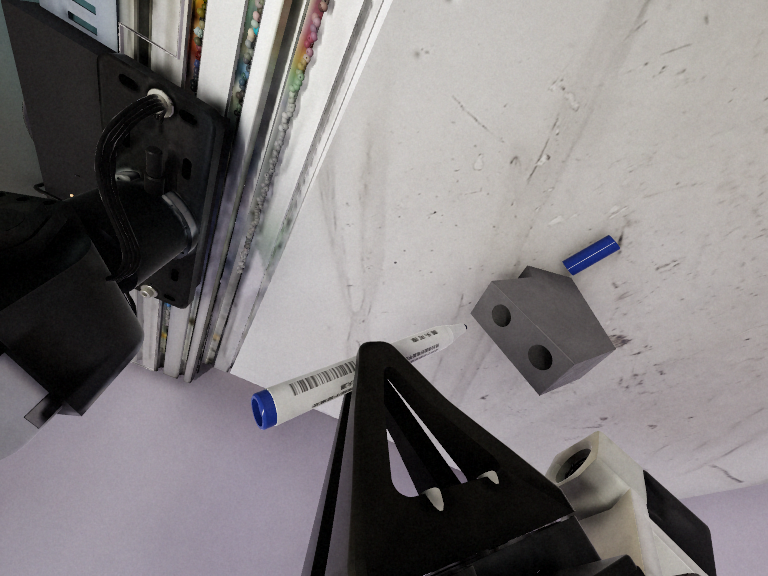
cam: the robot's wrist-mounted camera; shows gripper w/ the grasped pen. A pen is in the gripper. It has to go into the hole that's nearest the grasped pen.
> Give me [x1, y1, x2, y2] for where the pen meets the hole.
[380, 230, 540, 390]
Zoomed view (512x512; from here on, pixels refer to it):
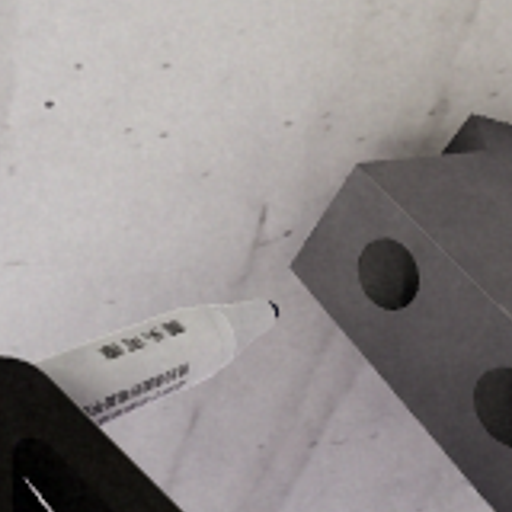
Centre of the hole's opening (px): x=387, y=273
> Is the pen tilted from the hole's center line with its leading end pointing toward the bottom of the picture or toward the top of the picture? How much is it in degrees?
Up, 7°
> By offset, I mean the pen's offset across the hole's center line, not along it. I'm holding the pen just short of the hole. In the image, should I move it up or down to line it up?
up
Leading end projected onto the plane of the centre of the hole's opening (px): x=383, y=288
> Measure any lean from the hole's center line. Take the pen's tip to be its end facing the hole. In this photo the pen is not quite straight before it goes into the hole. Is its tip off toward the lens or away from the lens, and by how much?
Away from the lens, 11°
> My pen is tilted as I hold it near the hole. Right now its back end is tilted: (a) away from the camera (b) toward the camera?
b
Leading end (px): x=276, y=308
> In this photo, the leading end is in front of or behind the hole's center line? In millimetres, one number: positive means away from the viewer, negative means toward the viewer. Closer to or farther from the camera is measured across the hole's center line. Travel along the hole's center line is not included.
1.8
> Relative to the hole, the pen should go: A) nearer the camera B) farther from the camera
A
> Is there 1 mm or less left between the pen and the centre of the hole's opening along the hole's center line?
No
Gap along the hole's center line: 31.3 mm
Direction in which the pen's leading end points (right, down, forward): [0.74, -0.14, 0.66]
